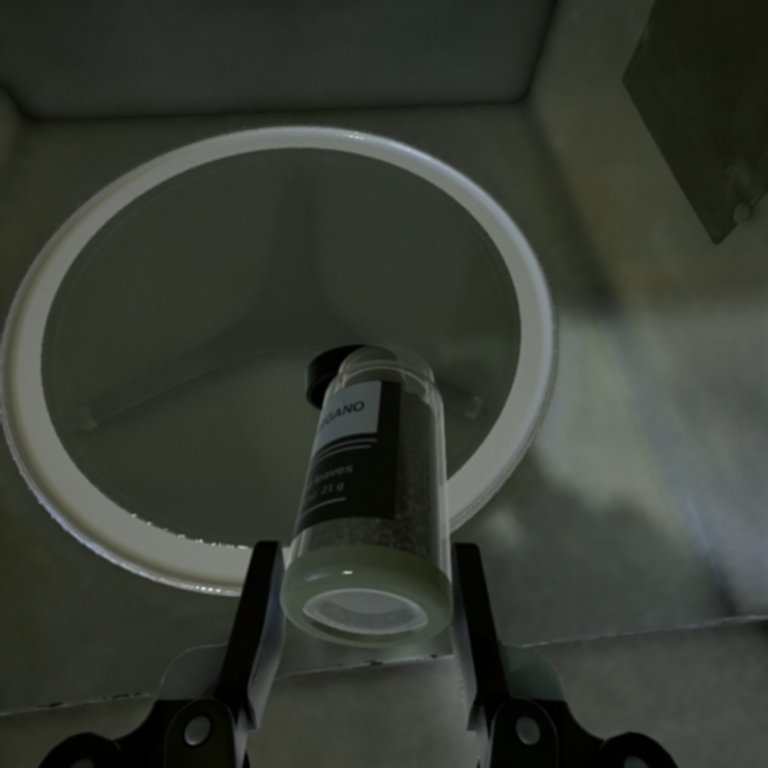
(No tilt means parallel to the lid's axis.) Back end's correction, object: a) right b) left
a
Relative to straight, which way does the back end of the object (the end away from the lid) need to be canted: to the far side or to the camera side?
Far side
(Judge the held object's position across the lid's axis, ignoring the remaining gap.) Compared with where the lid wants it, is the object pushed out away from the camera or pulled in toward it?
Pulled in
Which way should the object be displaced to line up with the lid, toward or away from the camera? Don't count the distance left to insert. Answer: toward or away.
away
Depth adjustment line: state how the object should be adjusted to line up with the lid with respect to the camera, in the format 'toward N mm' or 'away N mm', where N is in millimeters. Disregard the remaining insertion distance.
away 24 mm
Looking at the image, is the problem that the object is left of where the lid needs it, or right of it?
It's right of it.
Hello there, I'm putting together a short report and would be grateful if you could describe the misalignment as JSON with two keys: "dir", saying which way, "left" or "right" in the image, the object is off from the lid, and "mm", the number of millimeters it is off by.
{"dir": "right", "mm": 13}
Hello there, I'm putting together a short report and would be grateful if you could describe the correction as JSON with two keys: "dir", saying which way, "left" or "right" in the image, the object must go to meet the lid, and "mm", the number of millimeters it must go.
{"dir": "left", "mm": 13}
